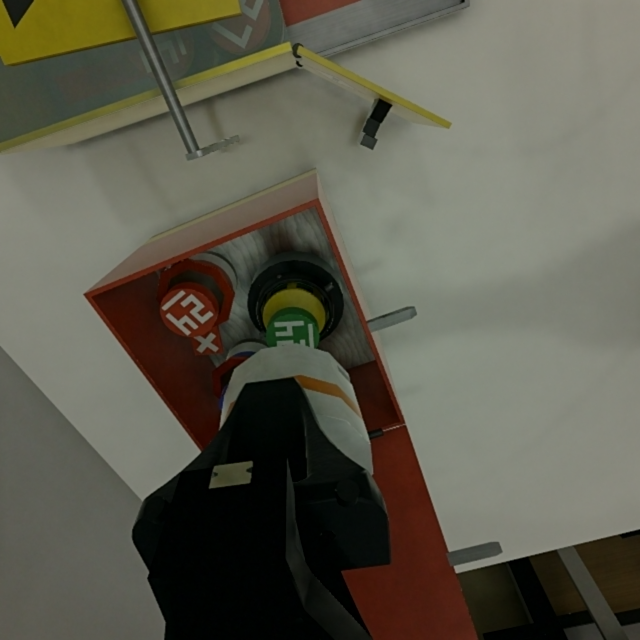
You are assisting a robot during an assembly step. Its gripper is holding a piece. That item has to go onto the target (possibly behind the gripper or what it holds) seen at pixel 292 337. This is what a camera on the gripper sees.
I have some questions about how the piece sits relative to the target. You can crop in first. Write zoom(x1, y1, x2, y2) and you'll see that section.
zoom(170, 230, 400, 460)
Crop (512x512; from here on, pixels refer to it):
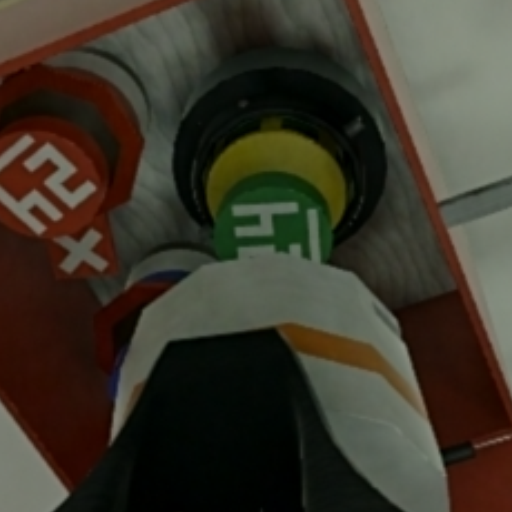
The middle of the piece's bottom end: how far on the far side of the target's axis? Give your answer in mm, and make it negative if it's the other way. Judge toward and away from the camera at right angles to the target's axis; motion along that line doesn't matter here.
4
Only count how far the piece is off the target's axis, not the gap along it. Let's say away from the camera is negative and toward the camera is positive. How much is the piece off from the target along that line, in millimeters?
-4 mm
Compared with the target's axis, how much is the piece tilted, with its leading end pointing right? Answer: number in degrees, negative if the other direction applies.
-5.5
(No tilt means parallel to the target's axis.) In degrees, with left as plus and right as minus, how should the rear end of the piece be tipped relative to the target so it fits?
+5.5°
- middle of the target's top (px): [272, 240]
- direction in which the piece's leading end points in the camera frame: [-0.12, -0.46, 0.88]
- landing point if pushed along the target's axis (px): [274, 252]
